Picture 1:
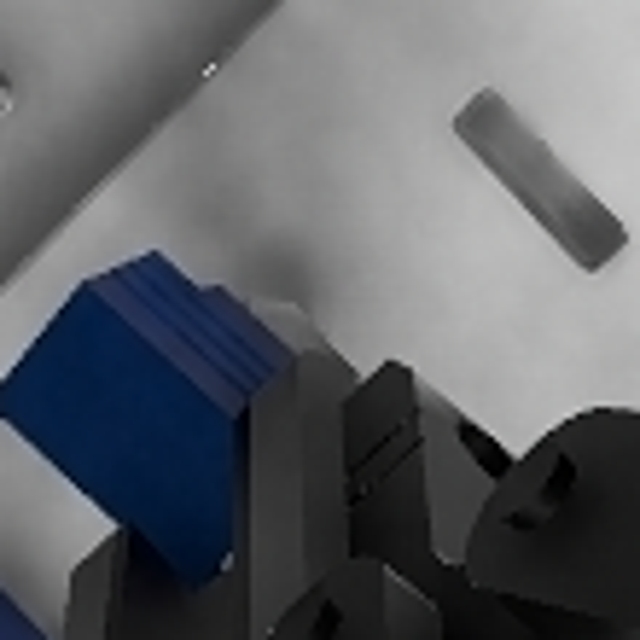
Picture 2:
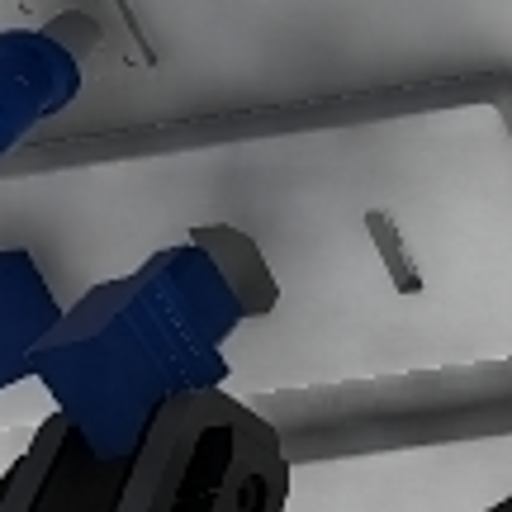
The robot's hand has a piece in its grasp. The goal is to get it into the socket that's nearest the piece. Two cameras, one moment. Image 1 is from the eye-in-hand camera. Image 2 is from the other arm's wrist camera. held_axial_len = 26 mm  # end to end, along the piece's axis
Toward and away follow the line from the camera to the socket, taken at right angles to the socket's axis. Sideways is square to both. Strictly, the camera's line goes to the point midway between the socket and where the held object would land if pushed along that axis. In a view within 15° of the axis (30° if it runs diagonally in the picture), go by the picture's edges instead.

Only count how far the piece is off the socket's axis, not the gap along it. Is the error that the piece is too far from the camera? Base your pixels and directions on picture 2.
No
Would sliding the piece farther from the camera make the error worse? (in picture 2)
No
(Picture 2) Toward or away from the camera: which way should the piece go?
Away from the camera
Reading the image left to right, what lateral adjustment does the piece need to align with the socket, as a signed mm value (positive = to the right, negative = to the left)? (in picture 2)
+2.3 mm
